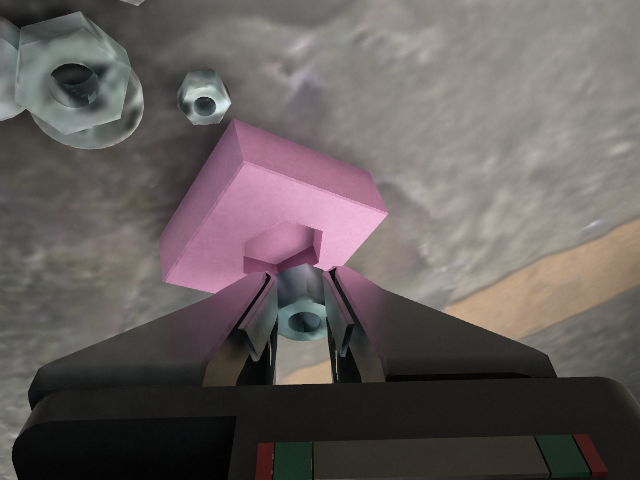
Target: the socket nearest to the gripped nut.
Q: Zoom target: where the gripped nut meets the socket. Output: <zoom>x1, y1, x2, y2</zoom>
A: <zoom>220, 170, 380, 330</zoom>
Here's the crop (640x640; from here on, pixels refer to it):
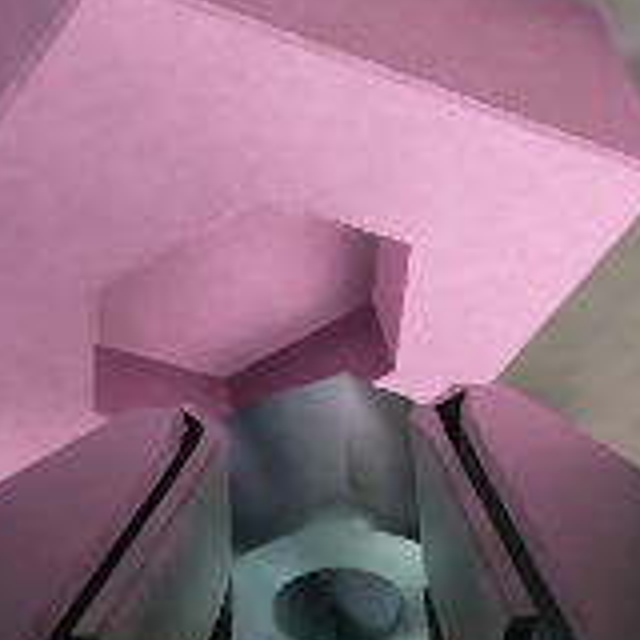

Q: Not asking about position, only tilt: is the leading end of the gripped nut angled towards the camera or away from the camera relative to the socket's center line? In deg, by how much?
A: 2° away

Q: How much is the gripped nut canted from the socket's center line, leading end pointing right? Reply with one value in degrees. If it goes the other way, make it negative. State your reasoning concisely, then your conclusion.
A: Leading end at [334, 464]
10 mm back along its center line: [338, 595]
If it were straight, that would be at [371, 593]
The difference has a component of 33.2 px left
At about 17.13 px/mm, that's 33.2 / 17.13 = 1.9 mm
Its back end leans asin(1.9 / 10) = 11° that way, so its leading end points right
=> 11
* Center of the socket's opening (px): [250, 329]
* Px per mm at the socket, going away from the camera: 10.5
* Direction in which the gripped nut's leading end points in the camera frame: [-0.04, -0.72, 0.70]
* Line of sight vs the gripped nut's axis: 50°
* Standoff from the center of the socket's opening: 11.8 mm
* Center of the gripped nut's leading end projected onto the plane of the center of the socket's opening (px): [295, 326]
